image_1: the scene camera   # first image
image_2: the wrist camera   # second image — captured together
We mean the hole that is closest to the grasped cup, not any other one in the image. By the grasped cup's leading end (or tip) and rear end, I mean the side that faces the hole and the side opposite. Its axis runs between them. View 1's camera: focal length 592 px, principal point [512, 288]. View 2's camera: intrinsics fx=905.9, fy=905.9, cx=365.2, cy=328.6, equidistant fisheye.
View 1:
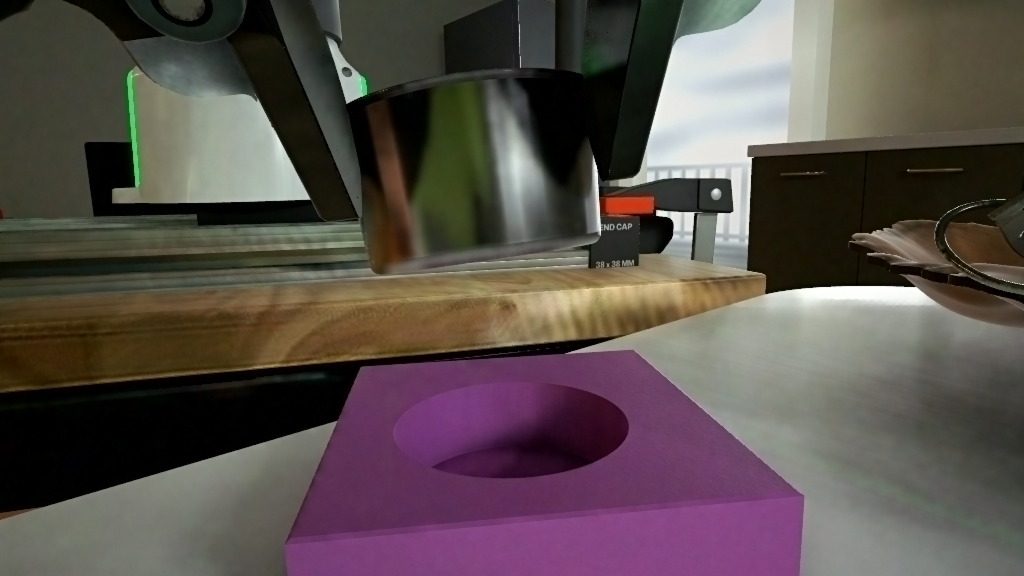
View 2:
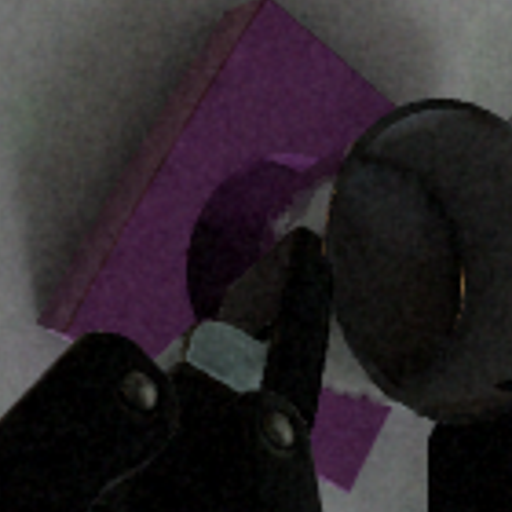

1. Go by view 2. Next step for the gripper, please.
Tilt the grasped cup's rear end 9° down in the image and 2° away from the camera, pivoting on its leading end. Move the grasped cup 4.6 mm away from the camera. Then push it straight in.
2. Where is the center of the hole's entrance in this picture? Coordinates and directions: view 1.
[511, 420]
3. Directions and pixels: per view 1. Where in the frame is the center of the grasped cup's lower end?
[487, 259]
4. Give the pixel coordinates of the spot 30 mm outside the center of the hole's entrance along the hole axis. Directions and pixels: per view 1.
[507, 290]
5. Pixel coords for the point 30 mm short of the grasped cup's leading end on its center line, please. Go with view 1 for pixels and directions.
[466, 116]
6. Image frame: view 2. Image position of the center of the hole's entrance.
[290, 267]
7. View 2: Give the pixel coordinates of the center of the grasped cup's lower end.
[365, 275]
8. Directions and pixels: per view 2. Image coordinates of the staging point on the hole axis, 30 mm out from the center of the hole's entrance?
[364, 275]
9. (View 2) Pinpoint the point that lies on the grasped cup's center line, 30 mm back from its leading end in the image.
[463, 259]
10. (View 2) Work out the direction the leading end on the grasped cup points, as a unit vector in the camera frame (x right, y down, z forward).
[-0.55, 0.04, 0.84]
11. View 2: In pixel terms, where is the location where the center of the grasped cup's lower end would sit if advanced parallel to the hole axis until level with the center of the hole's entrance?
[273, 265]
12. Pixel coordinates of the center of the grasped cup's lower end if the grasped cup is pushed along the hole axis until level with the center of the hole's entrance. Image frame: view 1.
[493, 425]
